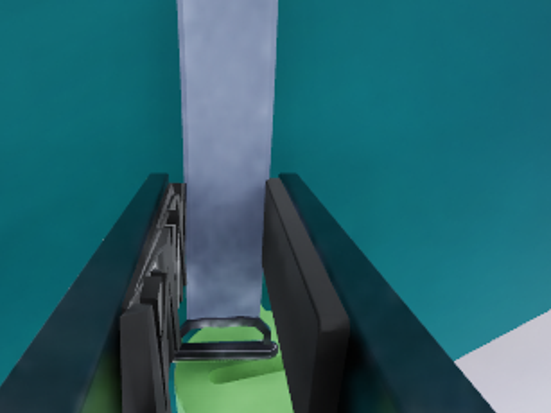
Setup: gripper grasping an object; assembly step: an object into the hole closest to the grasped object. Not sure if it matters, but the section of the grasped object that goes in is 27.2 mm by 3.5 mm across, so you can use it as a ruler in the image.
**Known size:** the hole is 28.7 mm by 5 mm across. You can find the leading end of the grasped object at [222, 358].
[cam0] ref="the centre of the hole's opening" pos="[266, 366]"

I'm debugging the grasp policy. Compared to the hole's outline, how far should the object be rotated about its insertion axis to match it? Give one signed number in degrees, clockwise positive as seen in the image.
-13.3°
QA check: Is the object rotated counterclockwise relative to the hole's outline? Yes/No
No
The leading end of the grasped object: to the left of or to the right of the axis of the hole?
Left
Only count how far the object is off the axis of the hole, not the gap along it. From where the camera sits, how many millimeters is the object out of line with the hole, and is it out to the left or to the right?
10.7 mm, to the left
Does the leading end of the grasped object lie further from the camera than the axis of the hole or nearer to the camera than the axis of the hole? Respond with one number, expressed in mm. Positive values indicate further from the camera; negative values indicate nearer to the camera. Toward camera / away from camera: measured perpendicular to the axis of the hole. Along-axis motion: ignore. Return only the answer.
-0.7
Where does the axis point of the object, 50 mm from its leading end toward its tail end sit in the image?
[212, 156]
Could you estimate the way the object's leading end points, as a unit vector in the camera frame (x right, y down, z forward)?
[0.04, 0.91, 0.40]
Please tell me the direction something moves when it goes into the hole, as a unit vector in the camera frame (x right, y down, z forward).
[0.04, 0.91, 0.41]
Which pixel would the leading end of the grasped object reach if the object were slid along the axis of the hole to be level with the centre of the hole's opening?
[222, 368]
